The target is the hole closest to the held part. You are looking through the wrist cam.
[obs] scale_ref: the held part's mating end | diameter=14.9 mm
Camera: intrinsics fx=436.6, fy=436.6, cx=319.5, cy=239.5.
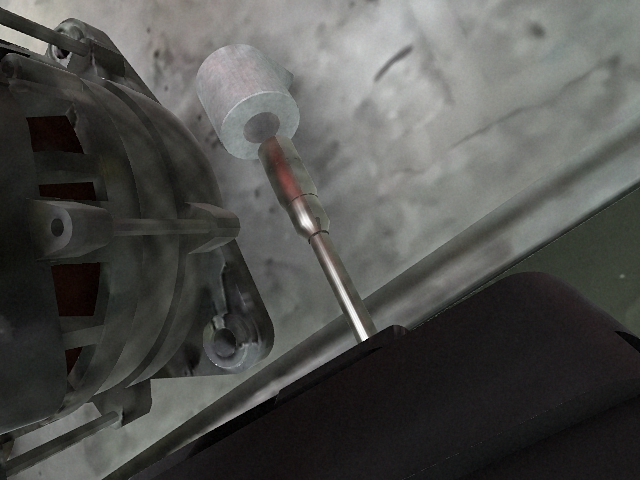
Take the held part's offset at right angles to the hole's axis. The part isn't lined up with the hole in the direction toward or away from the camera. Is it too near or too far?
Too far
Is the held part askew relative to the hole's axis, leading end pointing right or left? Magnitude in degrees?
Right, 3°
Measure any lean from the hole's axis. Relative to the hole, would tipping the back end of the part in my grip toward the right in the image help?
Yes
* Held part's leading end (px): (274, 148)
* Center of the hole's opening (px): (261, 128)
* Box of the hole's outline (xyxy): [243, 112, 280, 143]
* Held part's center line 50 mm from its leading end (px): (323, 248)
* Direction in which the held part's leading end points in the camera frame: [-0.39, -0.79, 0.47]
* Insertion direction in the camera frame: [-0.44, -0.77, 0.47]
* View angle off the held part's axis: 48°
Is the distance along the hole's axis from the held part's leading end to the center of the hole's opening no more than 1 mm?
No
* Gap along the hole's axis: 10.1 mm
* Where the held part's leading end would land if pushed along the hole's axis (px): (264, 131)
